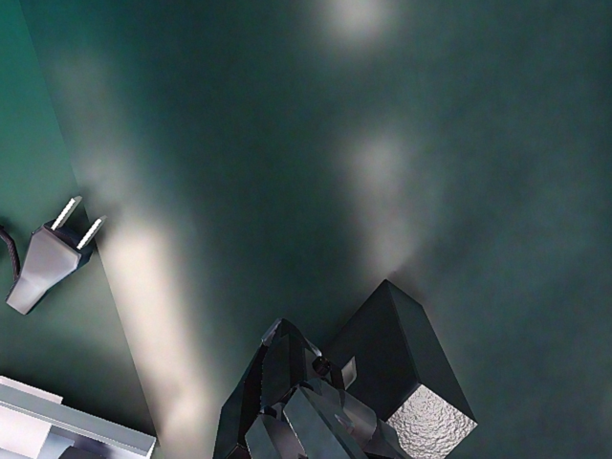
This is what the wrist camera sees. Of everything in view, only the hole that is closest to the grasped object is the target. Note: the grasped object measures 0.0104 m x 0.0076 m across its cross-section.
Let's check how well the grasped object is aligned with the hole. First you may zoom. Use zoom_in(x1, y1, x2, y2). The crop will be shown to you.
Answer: zoom_in(240, 280, 380, 420)
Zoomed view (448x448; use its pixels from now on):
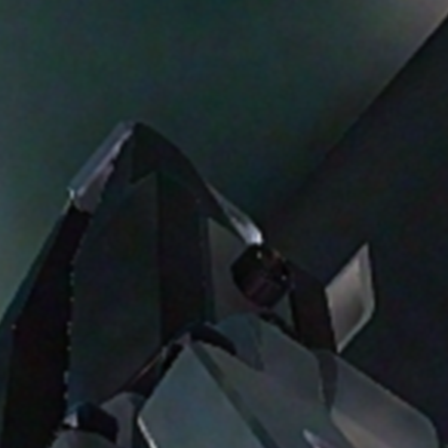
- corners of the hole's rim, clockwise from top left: [358, 258], [364, 316], [280, 408], [280, 346]
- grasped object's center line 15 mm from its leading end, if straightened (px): [123, 191]
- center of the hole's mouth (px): [320, 331]
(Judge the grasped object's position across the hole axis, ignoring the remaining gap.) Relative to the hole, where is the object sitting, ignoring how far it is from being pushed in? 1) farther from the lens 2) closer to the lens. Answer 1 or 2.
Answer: 2
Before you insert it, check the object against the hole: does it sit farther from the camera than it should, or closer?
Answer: Closer
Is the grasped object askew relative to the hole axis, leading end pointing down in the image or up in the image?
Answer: down
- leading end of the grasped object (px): [230, 266]
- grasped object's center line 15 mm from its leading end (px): [129, 183]
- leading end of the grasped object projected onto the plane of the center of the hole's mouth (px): [326, 332]
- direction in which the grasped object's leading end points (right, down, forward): [0.76, 0.64, 0.10]
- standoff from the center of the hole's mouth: 13.7 mm
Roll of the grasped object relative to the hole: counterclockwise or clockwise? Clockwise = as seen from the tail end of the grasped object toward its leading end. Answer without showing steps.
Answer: counterclockwise
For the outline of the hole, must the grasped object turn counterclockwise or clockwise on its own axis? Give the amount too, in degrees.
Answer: clockwise, 19°
